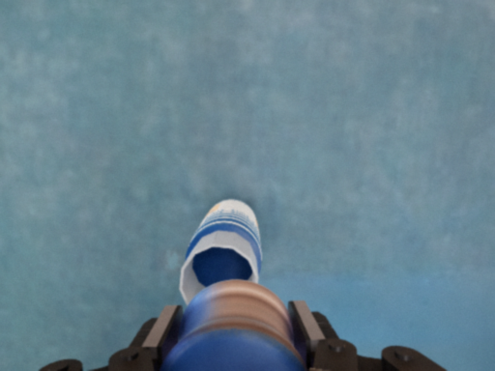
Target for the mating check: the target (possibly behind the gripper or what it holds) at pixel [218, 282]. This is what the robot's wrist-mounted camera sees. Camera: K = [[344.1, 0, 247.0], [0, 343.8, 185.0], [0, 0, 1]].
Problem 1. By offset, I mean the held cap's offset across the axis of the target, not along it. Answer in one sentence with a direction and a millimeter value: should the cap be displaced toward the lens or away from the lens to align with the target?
It should be displaced 8 mm toward the lens.

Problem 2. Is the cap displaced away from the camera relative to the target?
Yes

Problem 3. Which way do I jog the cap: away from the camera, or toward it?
toward

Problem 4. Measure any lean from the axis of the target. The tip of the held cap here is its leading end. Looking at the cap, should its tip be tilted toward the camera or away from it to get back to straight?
away

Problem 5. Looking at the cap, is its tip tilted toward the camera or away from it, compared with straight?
toward

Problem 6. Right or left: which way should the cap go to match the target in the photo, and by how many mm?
Left, 11 mm
